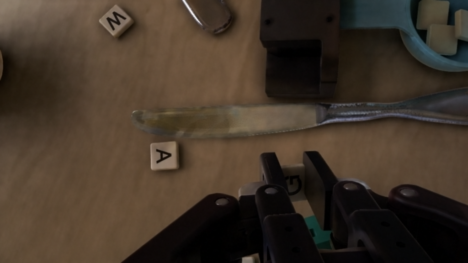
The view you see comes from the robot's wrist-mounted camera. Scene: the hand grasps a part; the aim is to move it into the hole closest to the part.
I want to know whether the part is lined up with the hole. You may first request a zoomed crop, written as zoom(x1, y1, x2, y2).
zoom(250, 120, 390, 260)
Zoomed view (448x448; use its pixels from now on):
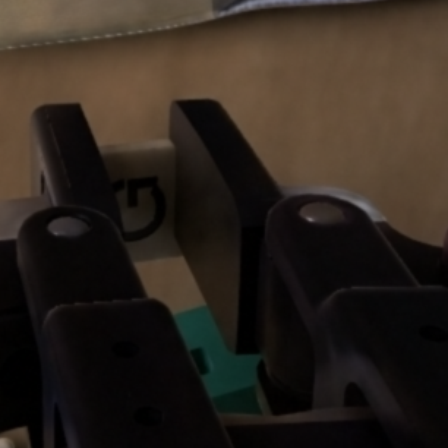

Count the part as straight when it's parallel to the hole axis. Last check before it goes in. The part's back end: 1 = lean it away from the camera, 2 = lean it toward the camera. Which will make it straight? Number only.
2

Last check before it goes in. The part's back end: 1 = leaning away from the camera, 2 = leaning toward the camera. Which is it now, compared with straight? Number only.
1

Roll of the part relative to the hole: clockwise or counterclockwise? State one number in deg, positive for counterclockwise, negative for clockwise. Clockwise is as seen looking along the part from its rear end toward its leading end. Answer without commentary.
5

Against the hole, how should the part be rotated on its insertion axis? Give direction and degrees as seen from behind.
Clockwise 5°

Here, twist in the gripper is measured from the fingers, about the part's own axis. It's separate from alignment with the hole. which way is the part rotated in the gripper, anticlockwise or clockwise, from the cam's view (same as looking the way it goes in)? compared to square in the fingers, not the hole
anticlockwise

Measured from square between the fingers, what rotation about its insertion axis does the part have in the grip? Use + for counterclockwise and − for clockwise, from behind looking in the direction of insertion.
7°

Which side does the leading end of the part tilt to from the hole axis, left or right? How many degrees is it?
left, 13°

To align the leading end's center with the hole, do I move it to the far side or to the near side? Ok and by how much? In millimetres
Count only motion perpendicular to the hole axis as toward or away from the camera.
0 mm

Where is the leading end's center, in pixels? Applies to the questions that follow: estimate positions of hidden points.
x=127, y=259

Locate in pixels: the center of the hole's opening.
x=147, y=376

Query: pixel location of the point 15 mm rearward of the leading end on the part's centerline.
x=124, y=170

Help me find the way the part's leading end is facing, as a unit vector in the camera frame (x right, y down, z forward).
[0.06, 0.97, 0.24]

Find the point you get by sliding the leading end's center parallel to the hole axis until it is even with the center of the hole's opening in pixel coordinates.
x=160, y=375

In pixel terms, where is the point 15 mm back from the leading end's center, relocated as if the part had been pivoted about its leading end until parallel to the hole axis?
x=103, y=177

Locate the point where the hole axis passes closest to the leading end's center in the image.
x=114, y=261
